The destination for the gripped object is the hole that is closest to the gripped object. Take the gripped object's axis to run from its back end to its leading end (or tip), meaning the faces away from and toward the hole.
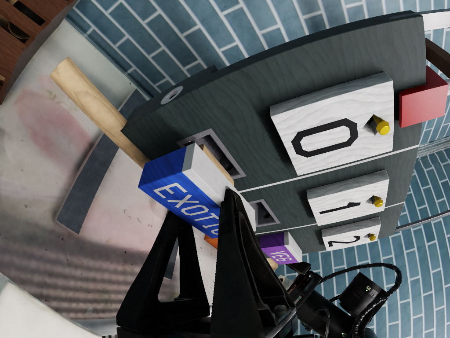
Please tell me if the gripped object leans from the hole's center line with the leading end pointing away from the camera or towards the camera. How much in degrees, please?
0 degrees

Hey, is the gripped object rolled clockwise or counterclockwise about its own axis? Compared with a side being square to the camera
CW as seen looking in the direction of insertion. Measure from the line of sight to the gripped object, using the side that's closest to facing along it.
counterclockwise

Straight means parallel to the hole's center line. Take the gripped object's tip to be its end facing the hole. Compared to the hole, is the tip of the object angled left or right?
Left.

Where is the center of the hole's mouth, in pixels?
(213, 159)

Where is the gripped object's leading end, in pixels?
(208, 164)

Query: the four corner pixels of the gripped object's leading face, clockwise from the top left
(182, 151), (203, 142), (232, 177), (212, 182)

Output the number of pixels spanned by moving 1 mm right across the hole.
1.4

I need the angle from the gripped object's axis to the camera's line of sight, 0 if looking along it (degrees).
51

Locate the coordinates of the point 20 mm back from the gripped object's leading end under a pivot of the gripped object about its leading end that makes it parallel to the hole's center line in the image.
(203, 189)

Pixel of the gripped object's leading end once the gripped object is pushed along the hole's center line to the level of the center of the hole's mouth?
(210, 156)
